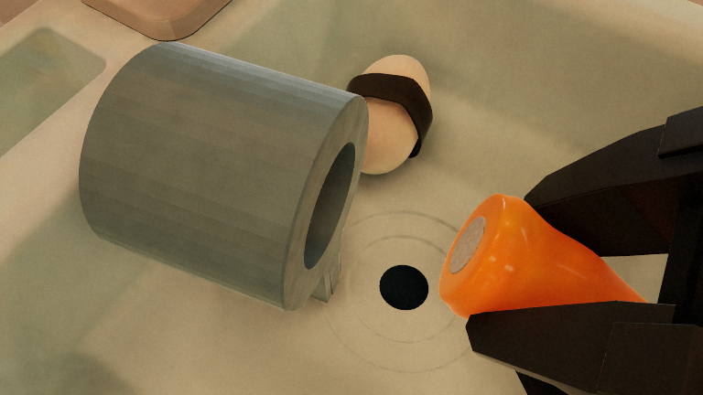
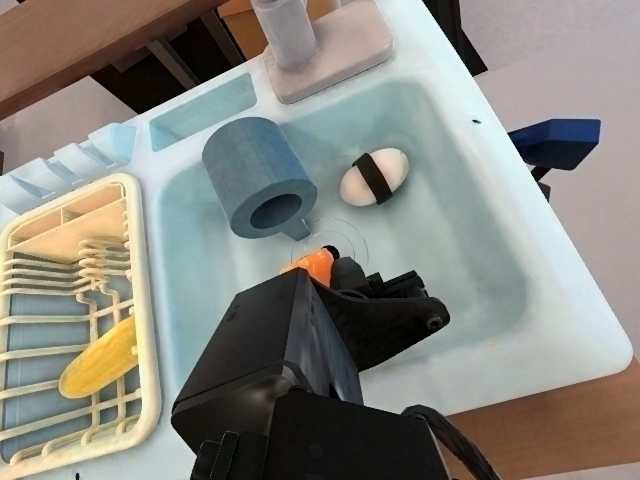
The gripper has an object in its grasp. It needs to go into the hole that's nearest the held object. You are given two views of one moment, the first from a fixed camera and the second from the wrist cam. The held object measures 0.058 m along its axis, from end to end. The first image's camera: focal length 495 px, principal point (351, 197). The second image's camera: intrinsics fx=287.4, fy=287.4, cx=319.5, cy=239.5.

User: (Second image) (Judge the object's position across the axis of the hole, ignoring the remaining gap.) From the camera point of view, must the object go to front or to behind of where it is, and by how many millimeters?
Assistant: To behind, 2 mm

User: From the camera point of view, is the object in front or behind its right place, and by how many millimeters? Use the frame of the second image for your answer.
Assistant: In front, 2 mm

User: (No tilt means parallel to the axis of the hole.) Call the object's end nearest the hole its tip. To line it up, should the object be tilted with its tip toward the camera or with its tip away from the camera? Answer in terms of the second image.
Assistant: Tilt it 16° with its tip away from the camera.

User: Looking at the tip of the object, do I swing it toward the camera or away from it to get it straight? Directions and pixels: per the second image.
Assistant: Away

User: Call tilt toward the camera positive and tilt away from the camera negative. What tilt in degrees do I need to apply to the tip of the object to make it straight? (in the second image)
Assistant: -16°
